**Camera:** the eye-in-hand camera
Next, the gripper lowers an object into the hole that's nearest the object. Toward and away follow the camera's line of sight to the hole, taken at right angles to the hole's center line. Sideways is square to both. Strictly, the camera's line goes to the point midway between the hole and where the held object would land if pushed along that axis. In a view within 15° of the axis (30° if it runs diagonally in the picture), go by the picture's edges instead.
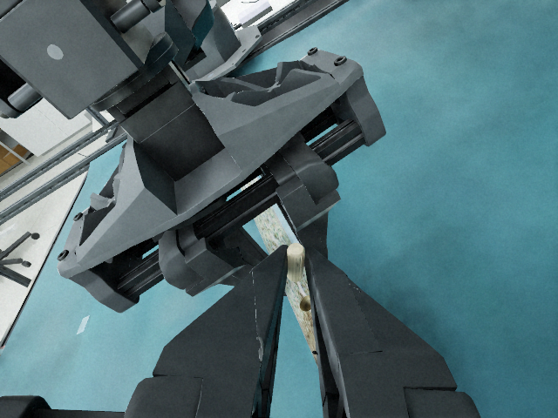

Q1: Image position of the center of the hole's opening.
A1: (306, 303)
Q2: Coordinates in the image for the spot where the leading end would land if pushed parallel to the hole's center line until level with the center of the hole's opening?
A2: (306, 289)
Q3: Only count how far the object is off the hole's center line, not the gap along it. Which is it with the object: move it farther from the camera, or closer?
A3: Move it closer to the camera, 6.1 mm.
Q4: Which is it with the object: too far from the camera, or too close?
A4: Too far from the camera, 6.1 mm.
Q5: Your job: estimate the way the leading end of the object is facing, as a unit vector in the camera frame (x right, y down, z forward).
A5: [0.02, 0.66, 0.75]
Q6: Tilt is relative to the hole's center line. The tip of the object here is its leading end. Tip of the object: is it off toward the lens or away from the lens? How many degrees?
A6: Away from the lens, 18°
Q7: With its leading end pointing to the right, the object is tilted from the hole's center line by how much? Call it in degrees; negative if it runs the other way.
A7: -20
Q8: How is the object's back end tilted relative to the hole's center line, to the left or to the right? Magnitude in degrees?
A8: Right, 20 degrees
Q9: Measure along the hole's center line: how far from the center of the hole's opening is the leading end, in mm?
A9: 13.8 mm
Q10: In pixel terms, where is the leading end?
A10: (294, 276)
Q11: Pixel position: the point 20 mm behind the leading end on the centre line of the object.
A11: (295, 254)
